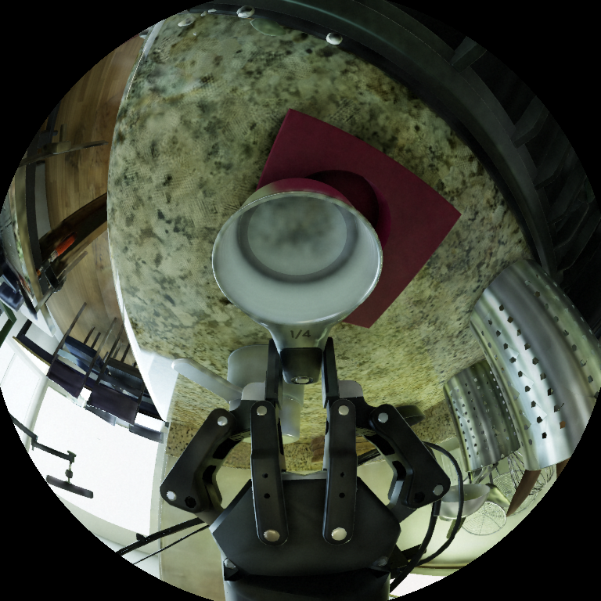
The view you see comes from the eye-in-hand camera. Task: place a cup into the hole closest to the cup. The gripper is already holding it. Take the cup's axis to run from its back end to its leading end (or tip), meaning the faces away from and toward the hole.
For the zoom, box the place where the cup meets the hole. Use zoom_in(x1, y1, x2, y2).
zoom_in(90, 80, 430, 420)
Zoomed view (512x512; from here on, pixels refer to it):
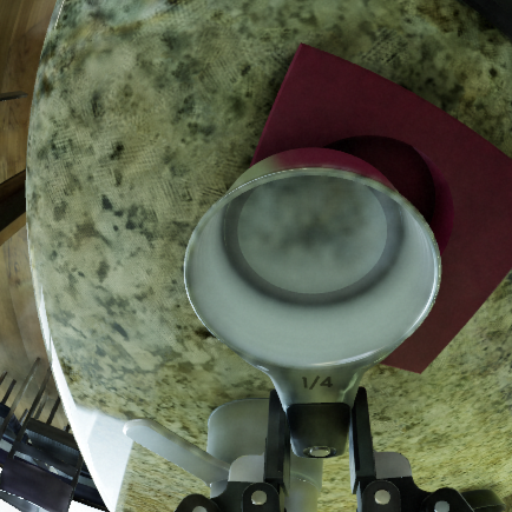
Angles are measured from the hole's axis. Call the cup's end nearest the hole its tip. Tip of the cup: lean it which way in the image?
Left
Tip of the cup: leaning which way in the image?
Right
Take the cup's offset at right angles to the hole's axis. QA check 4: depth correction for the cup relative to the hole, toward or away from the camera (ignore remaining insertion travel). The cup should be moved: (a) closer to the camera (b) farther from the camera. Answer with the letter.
b
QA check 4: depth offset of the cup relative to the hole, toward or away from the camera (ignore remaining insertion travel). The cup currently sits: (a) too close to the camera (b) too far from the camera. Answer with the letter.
a
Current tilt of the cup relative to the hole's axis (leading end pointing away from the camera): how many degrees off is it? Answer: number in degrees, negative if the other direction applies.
-4
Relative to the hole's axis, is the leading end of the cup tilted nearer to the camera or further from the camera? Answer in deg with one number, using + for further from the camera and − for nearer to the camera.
-4
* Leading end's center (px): [312, 236]
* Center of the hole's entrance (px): [368, 225]
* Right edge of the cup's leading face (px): [404, 219]
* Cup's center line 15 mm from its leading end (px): [312, 266]
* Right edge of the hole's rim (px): [453, 211]
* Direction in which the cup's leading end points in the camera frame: [-0.02, -0.74, 0.67]
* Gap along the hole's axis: 8.0 mm
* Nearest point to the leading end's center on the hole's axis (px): [372, 236]
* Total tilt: 5 degrees
